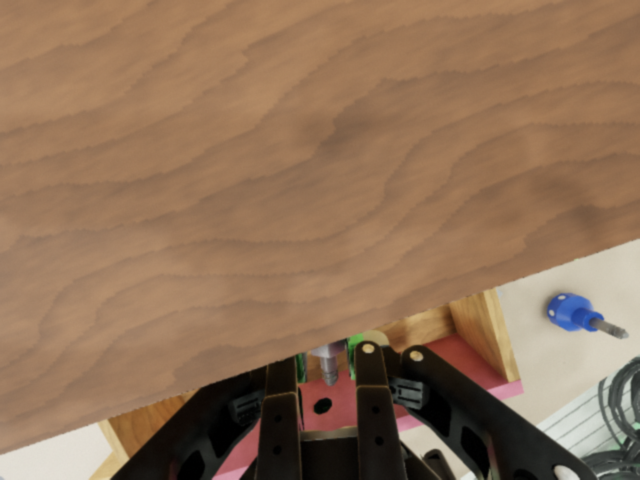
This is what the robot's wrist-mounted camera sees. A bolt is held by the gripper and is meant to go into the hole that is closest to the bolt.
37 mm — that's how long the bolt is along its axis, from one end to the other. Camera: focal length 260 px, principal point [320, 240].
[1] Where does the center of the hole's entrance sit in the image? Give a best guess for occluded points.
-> [322, 404]
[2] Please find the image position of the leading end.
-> [331, 383]
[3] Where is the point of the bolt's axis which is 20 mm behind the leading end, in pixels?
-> [327, 352]
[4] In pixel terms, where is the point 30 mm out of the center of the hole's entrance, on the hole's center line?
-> [304, 361]
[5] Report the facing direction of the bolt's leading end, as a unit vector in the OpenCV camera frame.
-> [0.11, 0.98, 0.16]
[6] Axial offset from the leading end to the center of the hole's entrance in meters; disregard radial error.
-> 0.0090 m
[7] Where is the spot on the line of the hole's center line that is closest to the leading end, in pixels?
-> [317, 391]
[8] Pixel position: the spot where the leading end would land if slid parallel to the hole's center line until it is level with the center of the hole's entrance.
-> [336, 396]
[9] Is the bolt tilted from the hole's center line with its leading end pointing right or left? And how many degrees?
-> Left, 14°
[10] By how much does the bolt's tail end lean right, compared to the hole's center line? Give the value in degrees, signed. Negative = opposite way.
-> +14
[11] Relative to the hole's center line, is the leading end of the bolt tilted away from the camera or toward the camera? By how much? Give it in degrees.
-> Away, 4°
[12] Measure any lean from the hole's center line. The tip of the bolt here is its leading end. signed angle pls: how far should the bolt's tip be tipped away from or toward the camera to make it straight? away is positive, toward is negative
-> -4°
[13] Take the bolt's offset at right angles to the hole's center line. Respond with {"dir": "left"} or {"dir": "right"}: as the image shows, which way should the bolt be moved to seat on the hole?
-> {"dir": "left"}
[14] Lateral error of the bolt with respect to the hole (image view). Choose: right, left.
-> Right
